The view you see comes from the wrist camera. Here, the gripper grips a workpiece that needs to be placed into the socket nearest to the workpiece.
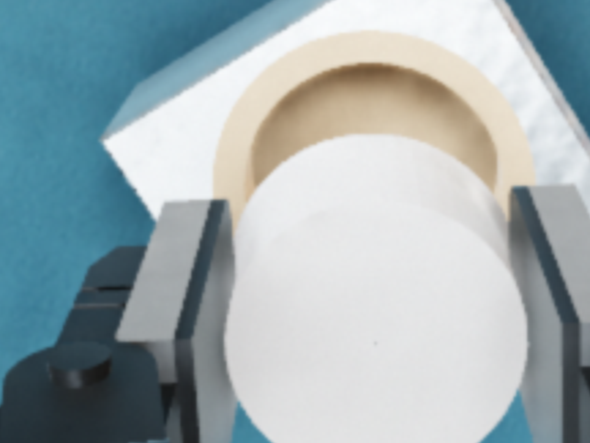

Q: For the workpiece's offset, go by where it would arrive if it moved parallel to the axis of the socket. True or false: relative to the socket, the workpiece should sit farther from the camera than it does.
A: False

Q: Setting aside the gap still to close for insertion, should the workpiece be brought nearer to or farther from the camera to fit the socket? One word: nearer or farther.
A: nearer
